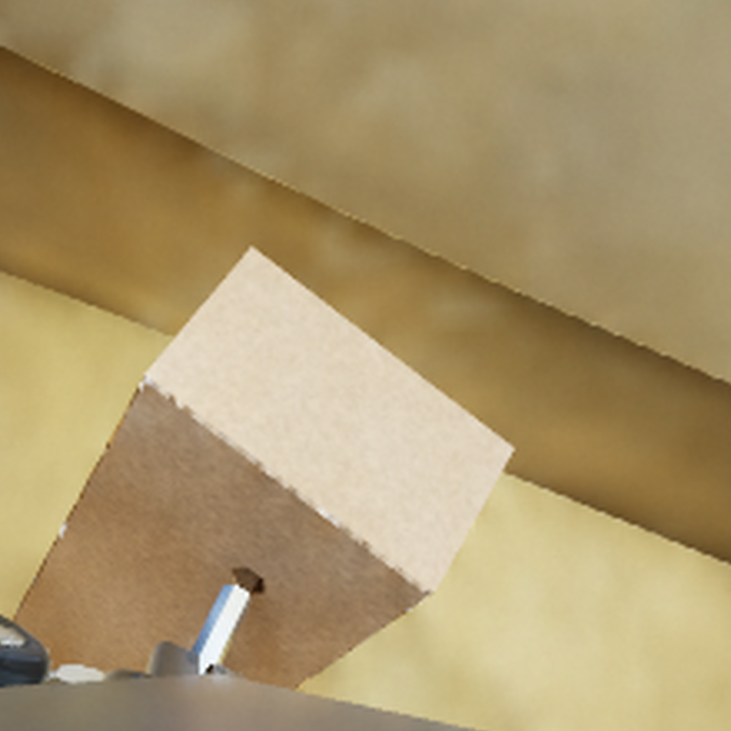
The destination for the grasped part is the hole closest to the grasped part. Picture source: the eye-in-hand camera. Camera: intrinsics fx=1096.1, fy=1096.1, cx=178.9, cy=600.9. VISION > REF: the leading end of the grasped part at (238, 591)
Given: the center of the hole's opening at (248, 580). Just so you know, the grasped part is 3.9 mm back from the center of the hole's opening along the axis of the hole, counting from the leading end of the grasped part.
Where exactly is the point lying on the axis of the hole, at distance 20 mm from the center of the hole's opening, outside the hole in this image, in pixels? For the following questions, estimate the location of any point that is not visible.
(187, 670)
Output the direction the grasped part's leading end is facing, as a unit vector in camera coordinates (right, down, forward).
[0.43, -0.84, 0.35]
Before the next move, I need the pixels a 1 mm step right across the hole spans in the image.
6.0
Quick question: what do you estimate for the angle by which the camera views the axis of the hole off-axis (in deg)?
59°
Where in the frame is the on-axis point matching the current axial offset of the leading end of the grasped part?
(236, 596)
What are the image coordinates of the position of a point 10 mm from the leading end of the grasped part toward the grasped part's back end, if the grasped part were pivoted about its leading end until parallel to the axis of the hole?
(208, 636)
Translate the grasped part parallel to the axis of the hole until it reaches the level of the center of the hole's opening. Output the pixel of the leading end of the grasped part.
(249, 575)
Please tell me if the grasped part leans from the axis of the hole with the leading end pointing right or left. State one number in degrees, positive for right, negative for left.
-7
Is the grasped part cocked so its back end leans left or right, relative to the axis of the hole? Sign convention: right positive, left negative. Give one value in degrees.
+7
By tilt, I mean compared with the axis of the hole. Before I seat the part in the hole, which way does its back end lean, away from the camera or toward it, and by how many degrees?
Away from the camera, by 8 degrees.
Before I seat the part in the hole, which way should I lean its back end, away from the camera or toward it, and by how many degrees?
Toward the camera, by 8 degrees.
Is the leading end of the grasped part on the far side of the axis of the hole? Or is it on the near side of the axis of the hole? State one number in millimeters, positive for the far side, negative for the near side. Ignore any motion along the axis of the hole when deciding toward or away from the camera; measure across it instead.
-2
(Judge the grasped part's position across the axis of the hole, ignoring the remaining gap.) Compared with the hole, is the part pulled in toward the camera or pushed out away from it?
Pulled in
